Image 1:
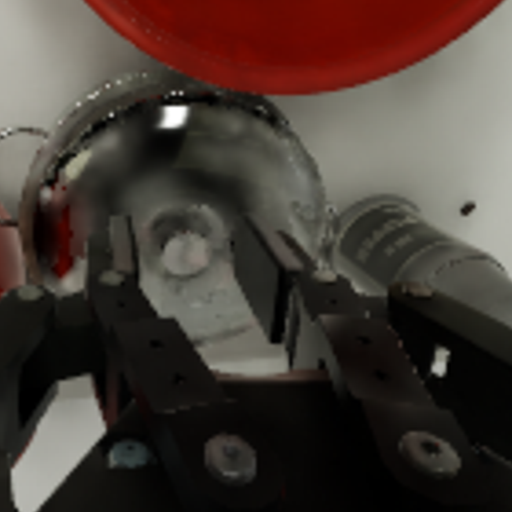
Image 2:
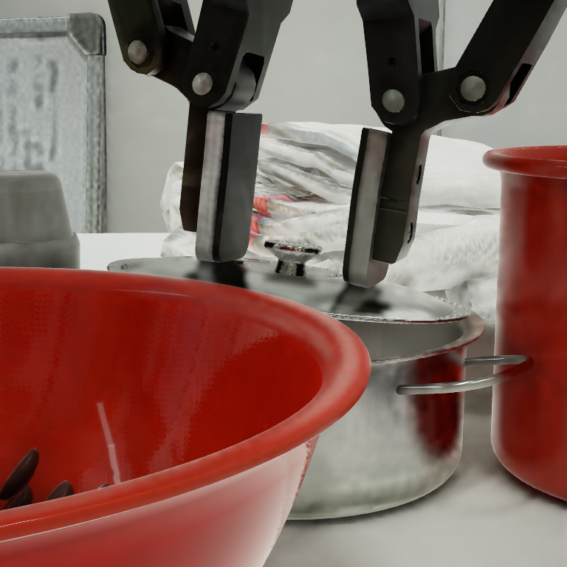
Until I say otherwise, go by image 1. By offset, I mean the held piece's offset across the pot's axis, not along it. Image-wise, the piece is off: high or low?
Low
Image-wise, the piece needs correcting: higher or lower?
Higher
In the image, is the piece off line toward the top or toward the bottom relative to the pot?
Toward the bottom
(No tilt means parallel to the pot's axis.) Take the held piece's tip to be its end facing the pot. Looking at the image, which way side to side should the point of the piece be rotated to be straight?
Left
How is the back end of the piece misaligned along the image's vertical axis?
Tilted down
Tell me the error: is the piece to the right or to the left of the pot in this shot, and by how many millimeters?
To the right, 1.5 millimeters
